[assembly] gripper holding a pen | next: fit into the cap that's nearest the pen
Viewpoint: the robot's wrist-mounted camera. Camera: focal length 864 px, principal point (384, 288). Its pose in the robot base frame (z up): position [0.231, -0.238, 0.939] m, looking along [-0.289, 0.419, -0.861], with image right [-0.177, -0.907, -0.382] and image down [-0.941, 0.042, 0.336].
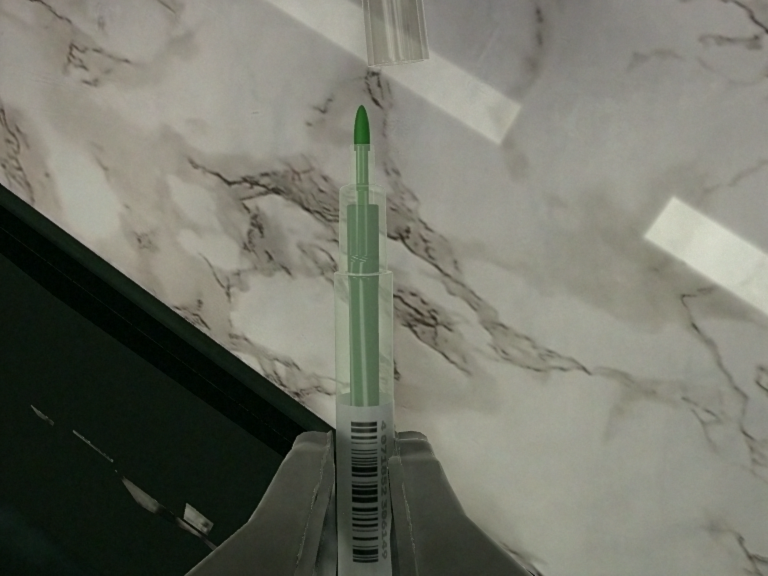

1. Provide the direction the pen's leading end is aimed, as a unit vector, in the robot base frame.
[0.97, -0.09, -0.21]

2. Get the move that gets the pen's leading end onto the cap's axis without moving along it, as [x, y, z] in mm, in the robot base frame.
[-1.3, -2.6, -11.0]

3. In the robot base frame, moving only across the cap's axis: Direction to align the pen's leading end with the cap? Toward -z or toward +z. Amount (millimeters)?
11.0 mm -z

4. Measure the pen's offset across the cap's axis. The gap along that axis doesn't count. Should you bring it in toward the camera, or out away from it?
Out away from it

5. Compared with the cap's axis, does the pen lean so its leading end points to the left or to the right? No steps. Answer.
right

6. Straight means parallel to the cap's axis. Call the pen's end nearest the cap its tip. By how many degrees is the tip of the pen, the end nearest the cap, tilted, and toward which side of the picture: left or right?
6° to the right

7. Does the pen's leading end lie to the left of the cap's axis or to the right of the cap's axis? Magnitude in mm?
6.8 mm left

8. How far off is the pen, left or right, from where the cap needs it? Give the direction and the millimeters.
6.8 mm left

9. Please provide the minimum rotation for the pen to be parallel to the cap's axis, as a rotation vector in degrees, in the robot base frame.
[0, -5, 4]

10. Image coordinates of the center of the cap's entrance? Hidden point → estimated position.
(398, 63)

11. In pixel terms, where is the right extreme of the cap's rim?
(424, 60)

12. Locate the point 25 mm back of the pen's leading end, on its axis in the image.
(363, 260)

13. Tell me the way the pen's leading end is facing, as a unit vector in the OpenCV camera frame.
[-0.01, -0.99, -0.14]

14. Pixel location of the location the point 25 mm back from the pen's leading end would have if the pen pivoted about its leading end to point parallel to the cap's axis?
(379, 258)

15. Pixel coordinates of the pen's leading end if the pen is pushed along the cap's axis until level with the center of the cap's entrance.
(356, 65)
